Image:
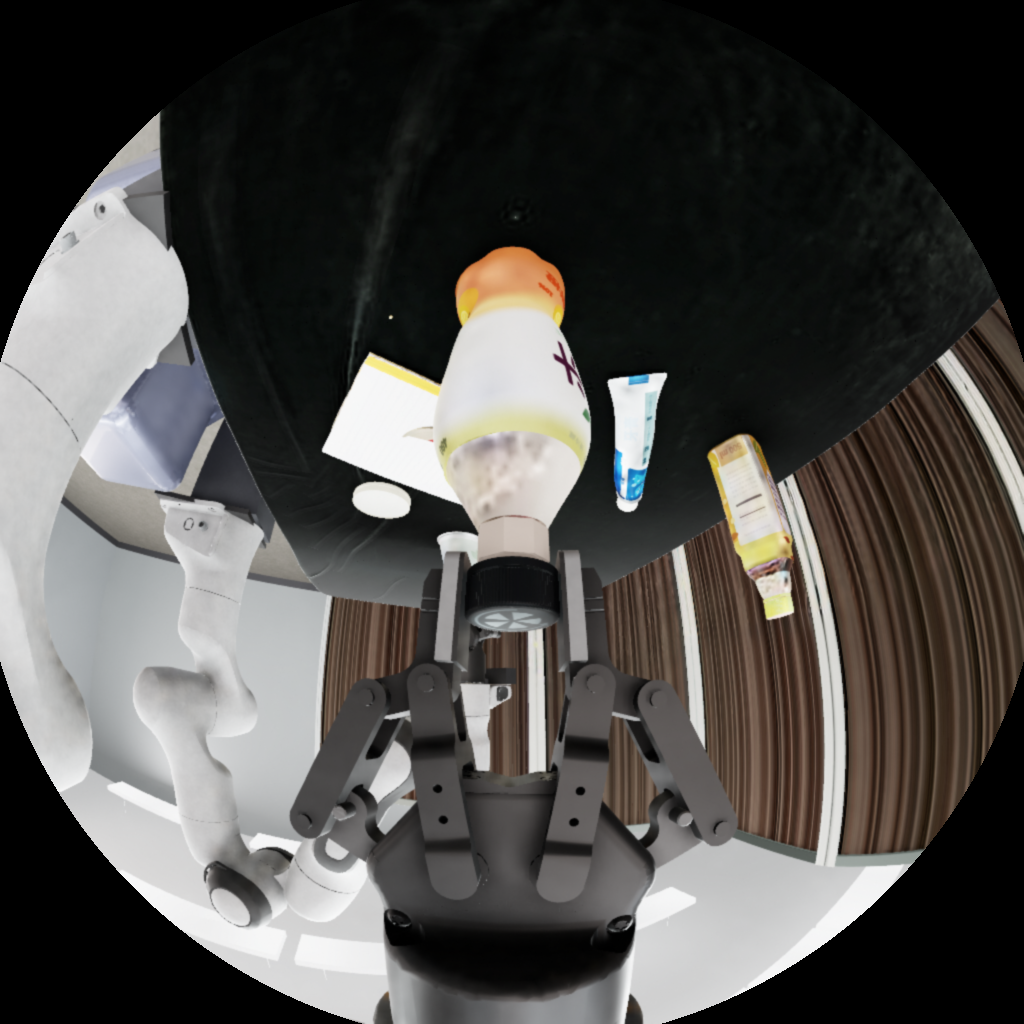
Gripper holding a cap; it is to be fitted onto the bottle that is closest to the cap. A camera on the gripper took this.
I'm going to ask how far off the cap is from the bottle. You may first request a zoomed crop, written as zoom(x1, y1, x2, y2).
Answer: zoom(450, 530, 580, 660)
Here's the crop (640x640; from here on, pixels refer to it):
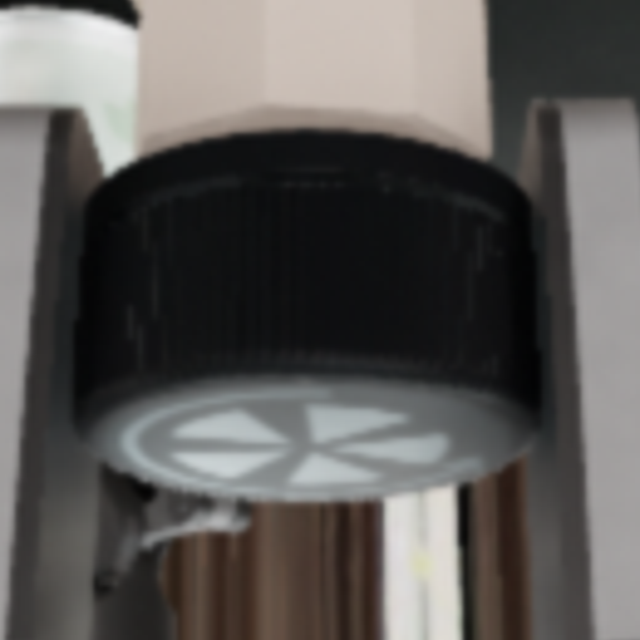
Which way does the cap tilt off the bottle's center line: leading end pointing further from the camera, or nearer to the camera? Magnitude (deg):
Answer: 6° further
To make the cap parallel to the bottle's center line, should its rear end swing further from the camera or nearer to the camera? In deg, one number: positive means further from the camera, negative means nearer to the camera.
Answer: 6
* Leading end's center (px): (308, 227)
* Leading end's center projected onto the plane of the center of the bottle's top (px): (308, 171)
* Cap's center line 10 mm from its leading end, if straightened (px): (309, 366)
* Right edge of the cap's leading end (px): (533, 225)
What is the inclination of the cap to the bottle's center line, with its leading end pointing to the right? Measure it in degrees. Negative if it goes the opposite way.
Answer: 0
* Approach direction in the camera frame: [-0.01, -0.89, 0.46]
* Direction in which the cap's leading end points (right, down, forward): [0.00, -0.83, 0.55]
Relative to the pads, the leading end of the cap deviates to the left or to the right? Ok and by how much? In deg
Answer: 0°
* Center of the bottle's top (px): (308, 170)
